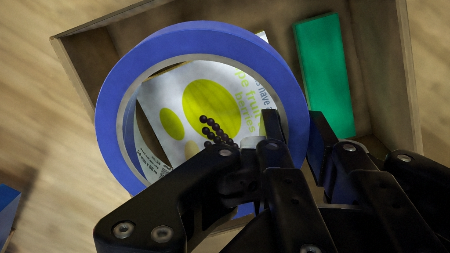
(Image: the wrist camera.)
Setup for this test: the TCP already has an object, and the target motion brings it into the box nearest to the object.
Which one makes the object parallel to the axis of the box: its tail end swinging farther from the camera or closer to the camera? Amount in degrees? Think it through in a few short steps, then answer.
If it were straight, the object would be seen about 21° from end-on
It's seen about 24° from end-on
Its tail end leans 24 - 21 = 3° farther from the camera, so its leading end points closer to the camera
So: closer, 3°
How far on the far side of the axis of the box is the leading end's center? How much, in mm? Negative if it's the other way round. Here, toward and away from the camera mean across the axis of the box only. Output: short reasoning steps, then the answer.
Leading end at (206, 118), box at (254, 119)
Gap along the axis ≈ 4.2 mm
Pushed straight in, it lands at (206, 115)
Its miss has a component of 4.6 px closer to the camera
Scale that way ≈ 1.69 px/mm
Offset = 4.6 / 1.69 = 2.7 mm
So: -2.7
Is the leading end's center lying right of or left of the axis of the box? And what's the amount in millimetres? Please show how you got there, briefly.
Leading end at (206, 118), box at (254, 119)
Gap along the axis ≈ 4.2 mm
Pushed straight in, it lands at (206, 115)
Its miss has a component of 47.8 px left
Scale that way ≈ 1.8 px/mm
Offset = 47.8 / 1.8 = 26.6 mm
So: left, 26.6 mm
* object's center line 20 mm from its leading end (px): (203, 134)
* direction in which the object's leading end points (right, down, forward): [0.02, -0.43, 0.90]
